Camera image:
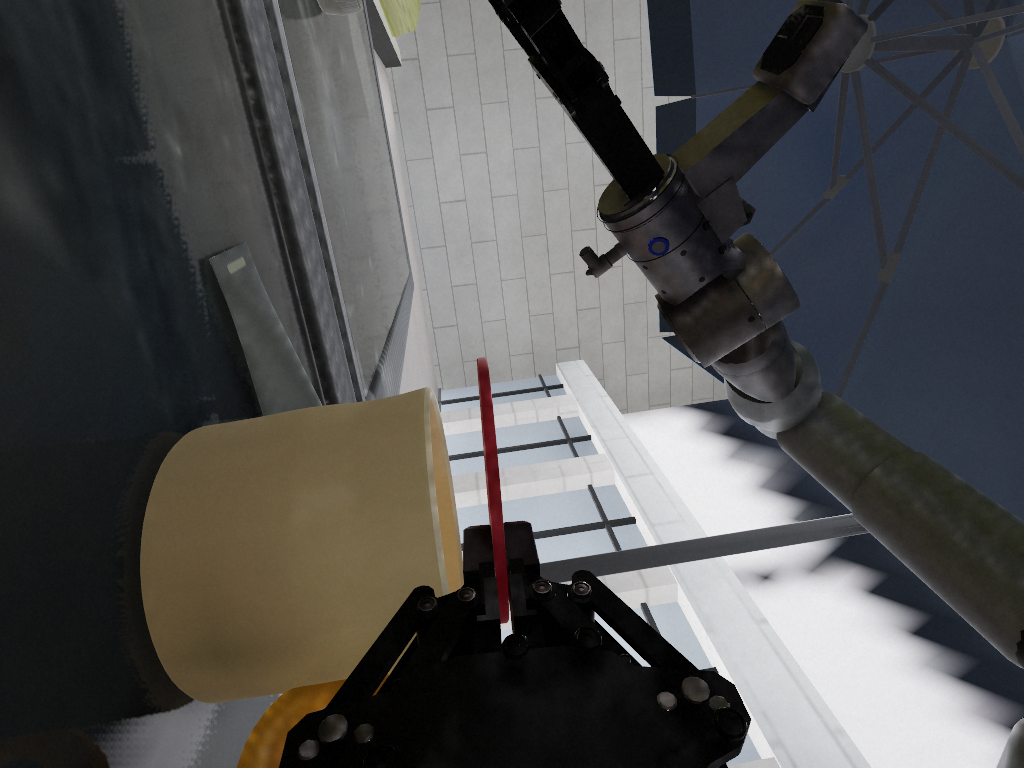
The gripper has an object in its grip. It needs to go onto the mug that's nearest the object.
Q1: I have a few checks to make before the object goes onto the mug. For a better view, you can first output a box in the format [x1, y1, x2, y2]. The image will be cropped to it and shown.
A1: [150, 158, 760, 768]
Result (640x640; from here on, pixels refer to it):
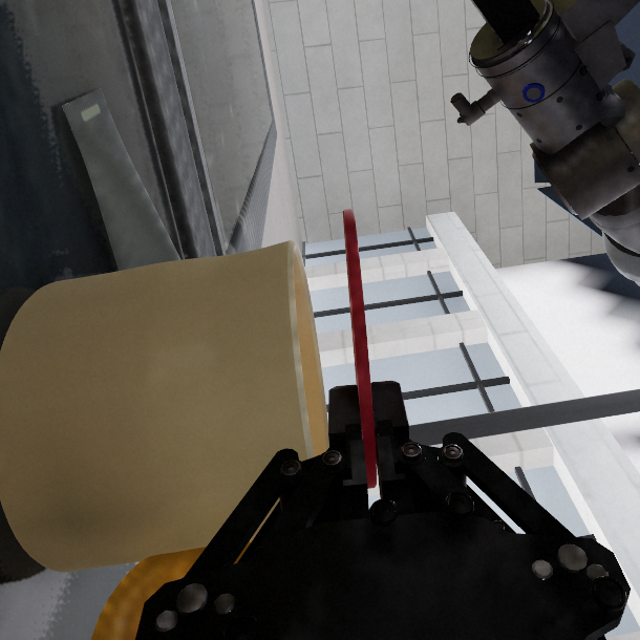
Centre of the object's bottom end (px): (353, 343)
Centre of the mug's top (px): (315, 379)
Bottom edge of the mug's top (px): (335, 531)
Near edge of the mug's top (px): (304, 386)
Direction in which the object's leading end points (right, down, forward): [-0.99, 0.08, -0.06]
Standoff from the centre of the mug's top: 13.9 mm
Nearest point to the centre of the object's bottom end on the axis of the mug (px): (357, 373)
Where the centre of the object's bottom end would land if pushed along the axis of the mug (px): (311, 350)
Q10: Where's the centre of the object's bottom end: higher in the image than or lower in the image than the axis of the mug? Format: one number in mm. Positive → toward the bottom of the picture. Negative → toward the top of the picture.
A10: -9.6
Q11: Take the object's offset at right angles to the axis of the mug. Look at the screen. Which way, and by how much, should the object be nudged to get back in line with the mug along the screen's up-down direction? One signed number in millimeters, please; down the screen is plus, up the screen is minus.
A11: +9.6 mm
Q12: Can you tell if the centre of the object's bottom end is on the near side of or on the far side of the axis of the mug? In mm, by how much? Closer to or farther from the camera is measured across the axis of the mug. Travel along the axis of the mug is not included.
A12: Can't tell exactly from this view: somewhere between 6.0 mm to the near side and 15.0 mm to the far side. I'd look again from closer, or from another side.
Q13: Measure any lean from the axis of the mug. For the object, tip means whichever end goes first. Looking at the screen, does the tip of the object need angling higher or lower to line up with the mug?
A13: Lower
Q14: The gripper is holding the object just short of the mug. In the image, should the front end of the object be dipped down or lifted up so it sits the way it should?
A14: down
